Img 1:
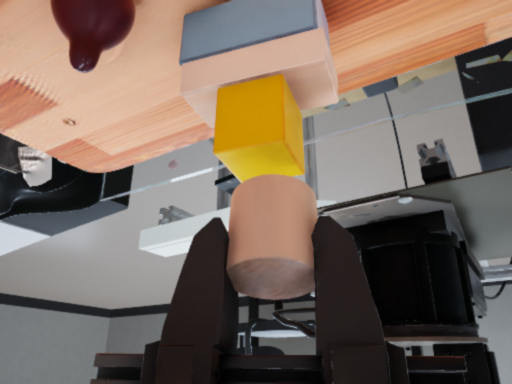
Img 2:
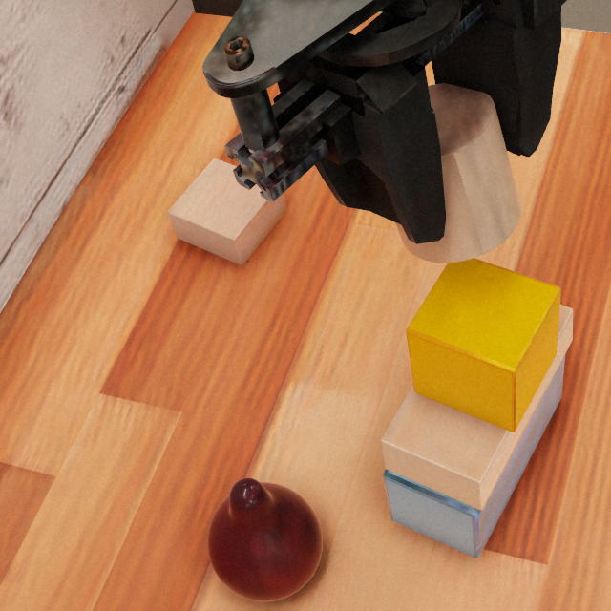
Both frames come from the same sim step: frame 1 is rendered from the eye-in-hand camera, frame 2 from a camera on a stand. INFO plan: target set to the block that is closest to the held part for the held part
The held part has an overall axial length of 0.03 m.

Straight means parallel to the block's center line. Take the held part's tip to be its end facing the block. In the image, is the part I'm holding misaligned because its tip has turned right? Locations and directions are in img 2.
Yes

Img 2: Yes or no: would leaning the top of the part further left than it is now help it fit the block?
no

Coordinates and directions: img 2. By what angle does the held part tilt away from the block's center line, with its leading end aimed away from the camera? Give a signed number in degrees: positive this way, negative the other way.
-8.9

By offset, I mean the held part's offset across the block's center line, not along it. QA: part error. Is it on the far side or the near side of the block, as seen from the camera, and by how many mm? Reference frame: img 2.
Far side, 11.3 mm

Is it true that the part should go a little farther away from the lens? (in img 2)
No

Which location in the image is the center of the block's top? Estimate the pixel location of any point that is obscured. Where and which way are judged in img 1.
[261, 164]

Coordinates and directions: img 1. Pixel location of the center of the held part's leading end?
[273, 200]

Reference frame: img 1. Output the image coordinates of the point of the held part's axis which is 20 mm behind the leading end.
[272, 251]

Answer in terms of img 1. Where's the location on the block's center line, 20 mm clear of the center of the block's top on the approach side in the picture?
[261, 213]

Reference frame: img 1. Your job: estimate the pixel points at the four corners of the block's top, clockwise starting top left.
[211, 153], [285, 140], [305, 175], [241, 184]

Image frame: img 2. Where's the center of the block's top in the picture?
[483, 308]

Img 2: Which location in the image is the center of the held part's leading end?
[460, 222]

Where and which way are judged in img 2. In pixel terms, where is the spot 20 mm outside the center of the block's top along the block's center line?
[482, 256]

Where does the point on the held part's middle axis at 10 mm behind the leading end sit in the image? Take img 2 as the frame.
[450, 190]

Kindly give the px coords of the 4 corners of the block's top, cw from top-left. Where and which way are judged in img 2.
[454, 249], [563, 285], [515, 372], [403, 330]

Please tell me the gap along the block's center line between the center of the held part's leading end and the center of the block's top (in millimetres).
19.6

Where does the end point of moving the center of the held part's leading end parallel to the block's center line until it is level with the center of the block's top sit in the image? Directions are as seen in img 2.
[463, 273]

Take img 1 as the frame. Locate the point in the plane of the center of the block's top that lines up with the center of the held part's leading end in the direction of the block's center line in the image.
[273, 150]

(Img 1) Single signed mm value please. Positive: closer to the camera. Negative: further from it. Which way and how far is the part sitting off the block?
11.4

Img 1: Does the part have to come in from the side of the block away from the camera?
No
